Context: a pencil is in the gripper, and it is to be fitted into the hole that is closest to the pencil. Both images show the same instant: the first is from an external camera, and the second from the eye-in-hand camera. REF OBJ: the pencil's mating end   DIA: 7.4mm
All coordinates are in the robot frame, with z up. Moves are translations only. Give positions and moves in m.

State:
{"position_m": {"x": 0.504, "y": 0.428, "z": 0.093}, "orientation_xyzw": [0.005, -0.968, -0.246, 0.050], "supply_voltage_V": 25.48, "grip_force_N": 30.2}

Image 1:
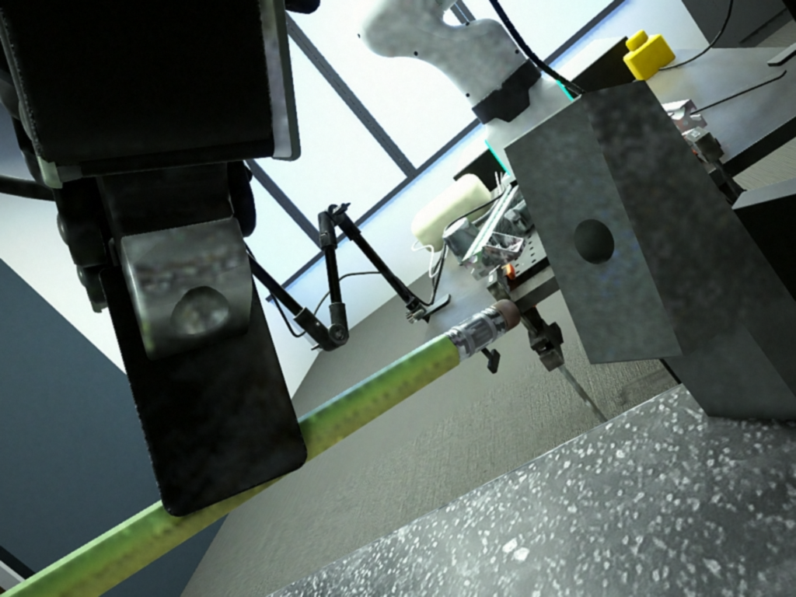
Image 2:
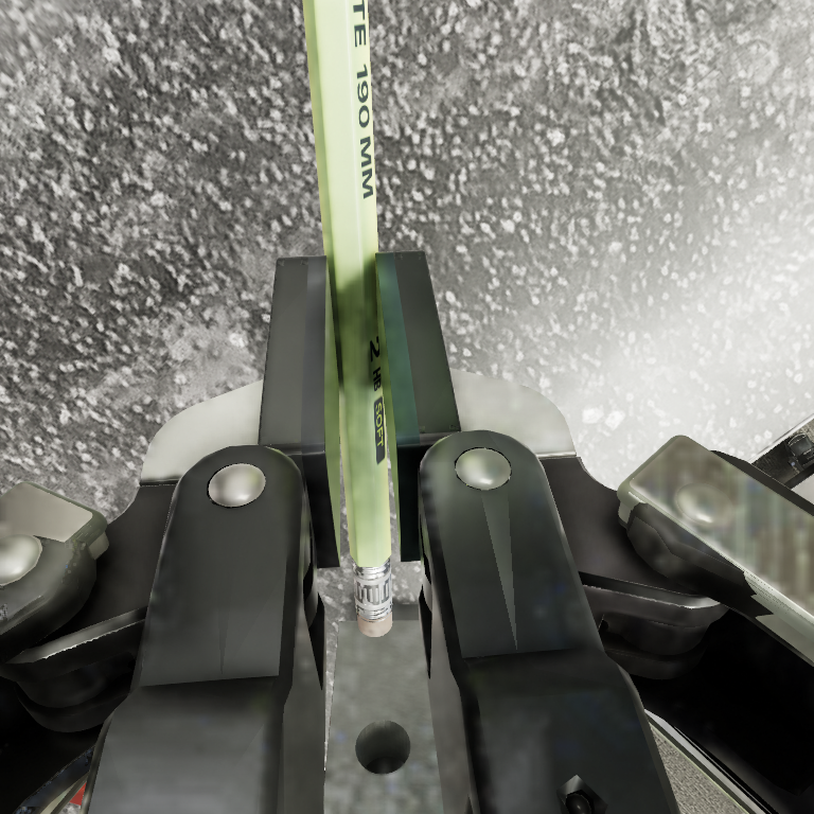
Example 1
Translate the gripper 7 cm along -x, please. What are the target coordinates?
{"x": 0.434, "y": 0.428, "z": 0.093}

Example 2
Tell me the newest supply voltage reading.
25.48 V
